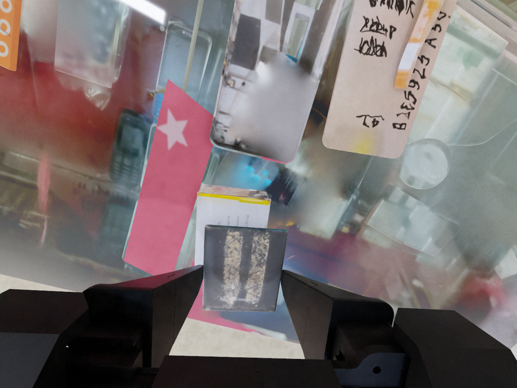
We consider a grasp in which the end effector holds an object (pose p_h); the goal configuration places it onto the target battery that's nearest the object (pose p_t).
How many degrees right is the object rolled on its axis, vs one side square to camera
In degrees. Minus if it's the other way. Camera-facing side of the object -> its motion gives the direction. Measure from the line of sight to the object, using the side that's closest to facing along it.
4
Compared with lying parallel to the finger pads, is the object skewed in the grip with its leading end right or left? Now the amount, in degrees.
Unclear from this view: probably between 38 degrees left and 5 degrees right. A closer look or another angle would help.
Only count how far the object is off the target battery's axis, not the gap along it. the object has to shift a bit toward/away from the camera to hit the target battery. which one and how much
toward, 11.4 mm
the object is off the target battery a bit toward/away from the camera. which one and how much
away, 11.4 mm
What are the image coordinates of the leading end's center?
(243, 269)
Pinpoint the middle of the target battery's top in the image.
(230, 240)
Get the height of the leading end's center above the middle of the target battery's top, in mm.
22.8 mm
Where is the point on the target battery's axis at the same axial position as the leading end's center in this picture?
(228, 256)
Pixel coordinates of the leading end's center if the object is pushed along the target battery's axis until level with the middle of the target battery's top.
(243, 252)
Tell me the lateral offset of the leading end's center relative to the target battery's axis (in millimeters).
16.8 mm
